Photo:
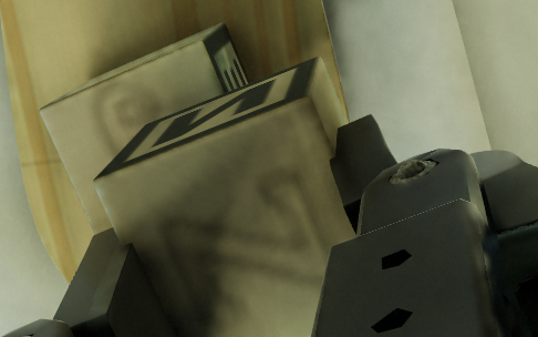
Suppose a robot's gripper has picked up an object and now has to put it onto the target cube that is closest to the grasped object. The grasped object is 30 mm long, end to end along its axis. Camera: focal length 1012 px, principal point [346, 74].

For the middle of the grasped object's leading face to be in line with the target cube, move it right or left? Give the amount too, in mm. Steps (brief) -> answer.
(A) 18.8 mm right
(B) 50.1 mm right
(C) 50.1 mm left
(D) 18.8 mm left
Leading end at [268, 176], target cube at [155, 157]
Gap along the axis ≈ 6.4 mm
Pushed straight on, it lands at [271, 167]
Its miss has a component of 116.2 px right
Scale that way ≈ 6.19 px/mm
Offset = 116.2 / 6.19 = 18.8 mm
Answer: D
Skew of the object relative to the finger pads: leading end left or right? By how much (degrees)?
Right, 5°
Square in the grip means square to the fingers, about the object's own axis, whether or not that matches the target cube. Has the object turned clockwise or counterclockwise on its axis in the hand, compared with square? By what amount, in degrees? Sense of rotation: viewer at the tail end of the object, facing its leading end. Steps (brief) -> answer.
Across its leading end, its midline runs from [181, 210] to [356, 142]
Square in the fingers, that would run from [182, 212] to [356, 140]
So it's rolled about 1° clockwise
Answer: Clockwise, 1°
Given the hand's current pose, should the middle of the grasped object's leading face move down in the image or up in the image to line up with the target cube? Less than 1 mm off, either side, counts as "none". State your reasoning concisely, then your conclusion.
Leading end at [268, 176], target cube at [155, 157]
Gap along the axis ≈ 6.4 mm
Pushed straight on, it lands at [271, 167]
Its miss has a component of 10.1 px down in the image
Scale that way ≈ 6.07 px/mm
Offset = 10.1 / 6.07 = 1.7 mm
Answer: Up
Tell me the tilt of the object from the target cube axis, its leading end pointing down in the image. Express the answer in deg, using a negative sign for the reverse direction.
-2
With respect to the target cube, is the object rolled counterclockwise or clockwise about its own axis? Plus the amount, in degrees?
Clockwise, 1°
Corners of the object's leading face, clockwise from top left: [143, 124], [320, 54], [391, 228], [218, 294]
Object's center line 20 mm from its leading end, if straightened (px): [257, 211]
